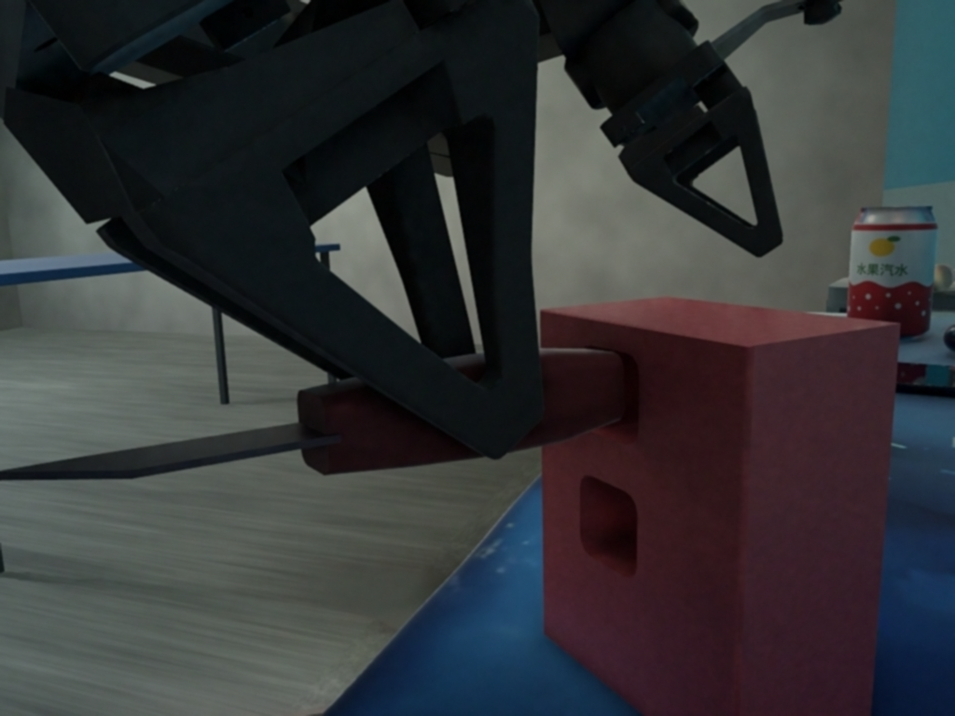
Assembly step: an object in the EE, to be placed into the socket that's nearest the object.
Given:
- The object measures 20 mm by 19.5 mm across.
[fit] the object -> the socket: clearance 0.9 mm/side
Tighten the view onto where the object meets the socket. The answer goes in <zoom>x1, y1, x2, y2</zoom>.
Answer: <zoom>210, 30, 690, 510</zoom>
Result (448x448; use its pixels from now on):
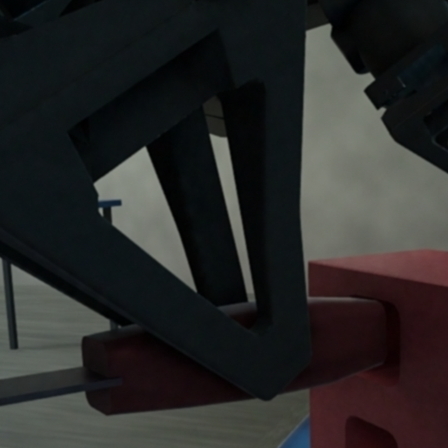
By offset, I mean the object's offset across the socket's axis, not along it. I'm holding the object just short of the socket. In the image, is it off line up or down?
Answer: up
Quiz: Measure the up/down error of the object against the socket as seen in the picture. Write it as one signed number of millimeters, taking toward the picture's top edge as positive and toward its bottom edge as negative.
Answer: +2.5 mm
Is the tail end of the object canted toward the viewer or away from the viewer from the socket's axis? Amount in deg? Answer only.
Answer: 3° toward
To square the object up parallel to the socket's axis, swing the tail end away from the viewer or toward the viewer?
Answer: Away
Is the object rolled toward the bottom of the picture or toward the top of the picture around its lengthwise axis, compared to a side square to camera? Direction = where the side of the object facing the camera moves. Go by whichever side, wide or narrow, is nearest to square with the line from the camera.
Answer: Down
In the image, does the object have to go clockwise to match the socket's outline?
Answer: Yes.
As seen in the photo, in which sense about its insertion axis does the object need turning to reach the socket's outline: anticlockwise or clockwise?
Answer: clockwise
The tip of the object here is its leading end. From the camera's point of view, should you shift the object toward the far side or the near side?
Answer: The far side
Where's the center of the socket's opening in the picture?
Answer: [371, 339]
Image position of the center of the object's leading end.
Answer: [363, 330]
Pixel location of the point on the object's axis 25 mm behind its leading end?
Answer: [280, 344]
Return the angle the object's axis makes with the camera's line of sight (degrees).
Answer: 50
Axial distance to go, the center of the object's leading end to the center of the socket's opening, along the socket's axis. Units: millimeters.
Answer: 3.0 mm
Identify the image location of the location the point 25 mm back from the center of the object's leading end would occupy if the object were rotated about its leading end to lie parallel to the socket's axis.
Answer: [277, 344]
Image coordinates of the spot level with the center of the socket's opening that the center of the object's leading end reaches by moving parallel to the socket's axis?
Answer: [373, 328]
